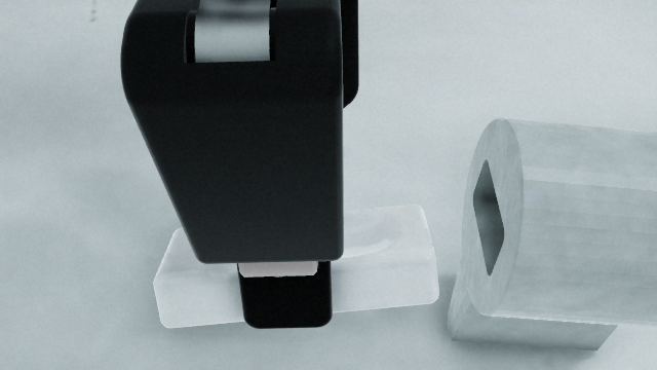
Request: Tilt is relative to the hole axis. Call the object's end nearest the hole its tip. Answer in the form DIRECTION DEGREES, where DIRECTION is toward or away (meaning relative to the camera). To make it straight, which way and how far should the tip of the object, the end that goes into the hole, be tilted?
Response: away 7
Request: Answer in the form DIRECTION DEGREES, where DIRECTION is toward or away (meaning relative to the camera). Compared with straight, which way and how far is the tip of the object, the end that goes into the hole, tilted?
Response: toward 7
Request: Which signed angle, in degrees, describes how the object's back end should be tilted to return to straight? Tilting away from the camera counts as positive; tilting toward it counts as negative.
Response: -7°
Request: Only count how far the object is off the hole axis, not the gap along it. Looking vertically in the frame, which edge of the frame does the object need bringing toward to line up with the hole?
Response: The top edge
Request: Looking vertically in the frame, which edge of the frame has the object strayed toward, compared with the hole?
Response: The bottom edge
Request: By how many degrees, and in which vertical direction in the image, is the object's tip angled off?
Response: 10° up
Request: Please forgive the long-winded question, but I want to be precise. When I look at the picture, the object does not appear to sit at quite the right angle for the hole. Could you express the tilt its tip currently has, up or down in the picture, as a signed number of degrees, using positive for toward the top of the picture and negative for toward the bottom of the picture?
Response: +10°
